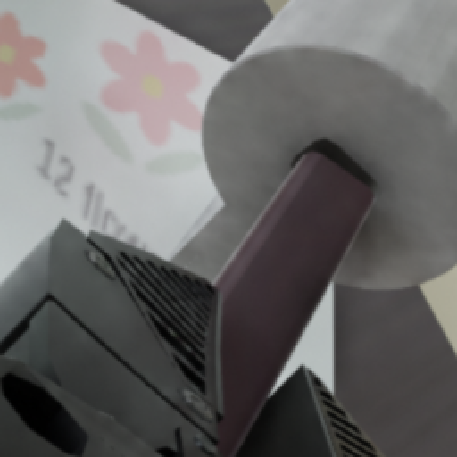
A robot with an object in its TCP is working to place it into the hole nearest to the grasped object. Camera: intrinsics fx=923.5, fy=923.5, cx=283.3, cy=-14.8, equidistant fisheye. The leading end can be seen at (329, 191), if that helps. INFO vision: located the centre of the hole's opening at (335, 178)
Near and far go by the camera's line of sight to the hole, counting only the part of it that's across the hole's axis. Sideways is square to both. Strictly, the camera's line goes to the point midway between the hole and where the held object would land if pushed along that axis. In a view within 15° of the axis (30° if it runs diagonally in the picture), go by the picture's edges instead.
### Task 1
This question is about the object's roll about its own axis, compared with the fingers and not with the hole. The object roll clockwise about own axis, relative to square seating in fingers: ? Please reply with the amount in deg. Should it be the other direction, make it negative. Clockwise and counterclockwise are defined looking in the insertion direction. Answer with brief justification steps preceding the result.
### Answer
Across its leading end, its midline runs from (294, 166) to (363, 215)
Square in the fingers, that would run from (298, 162) to (359, 218)
So it's rolled about 9° counterclockwise
Final answer: -9
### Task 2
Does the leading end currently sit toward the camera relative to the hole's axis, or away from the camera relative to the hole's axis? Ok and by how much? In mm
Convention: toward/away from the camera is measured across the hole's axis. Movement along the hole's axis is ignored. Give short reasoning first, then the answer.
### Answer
Leading end at (329, 191), hole at (335, 178)
Gap along the axis ≈ 5.6 mm
Pushed straight in, it lands at (337, 177)
Its miss has a component of 2.2 px toward the camera
Scale that way ≈ 2.87 px/mm
Offset = 2.2 / 2.87 = 0.8 mm
Final answer: Toward, 0.8 mm
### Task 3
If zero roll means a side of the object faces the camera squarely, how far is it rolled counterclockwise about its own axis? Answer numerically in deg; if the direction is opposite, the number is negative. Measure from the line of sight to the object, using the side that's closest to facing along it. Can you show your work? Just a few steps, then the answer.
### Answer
Across its leading end, its midline runs from (294, 166) to (363, 215)
Square to the camera, that would run from (293, 169) to (365, 212)
So it's rolled about 6° clockwise
Final answer: -6
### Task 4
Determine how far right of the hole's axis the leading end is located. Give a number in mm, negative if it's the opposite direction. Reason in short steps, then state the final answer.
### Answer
Leading end at (329, 191), hole at (335, 178)
Gap along the axis ≈ 5.6 mm
Pushed straight in, it lands at (337, 177)
Its miss has a component of 0.8 px right
Scale that way ≈ 3.99 px/mm
Offset = 0.8 / 3.99 = 0.2 mm
Final answer: 0.2
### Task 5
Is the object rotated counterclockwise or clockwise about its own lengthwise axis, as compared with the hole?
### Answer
Counterclockwise
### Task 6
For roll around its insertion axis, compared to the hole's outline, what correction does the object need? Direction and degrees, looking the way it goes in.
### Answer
Clockwise 11°
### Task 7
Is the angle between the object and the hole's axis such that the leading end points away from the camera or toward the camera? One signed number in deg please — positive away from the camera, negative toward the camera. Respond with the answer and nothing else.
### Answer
7
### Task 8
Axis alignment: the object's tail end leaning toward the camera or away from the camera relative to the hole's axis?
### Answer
Toward
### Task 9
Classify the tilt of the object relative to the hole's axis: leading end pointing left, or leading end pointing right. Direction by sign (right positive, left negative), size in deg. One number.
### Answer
0
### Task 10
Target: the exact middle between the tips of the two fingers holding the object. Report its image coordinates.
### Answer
(213, 381)
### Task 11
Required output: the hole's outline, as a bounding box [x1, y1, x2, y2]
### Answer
[290, 138, 382, 216]
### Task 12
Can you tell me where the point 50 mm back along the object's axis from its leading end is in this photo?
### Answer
(250, 318)
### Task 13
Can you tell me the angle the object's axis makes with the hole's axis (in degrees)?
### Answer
7°
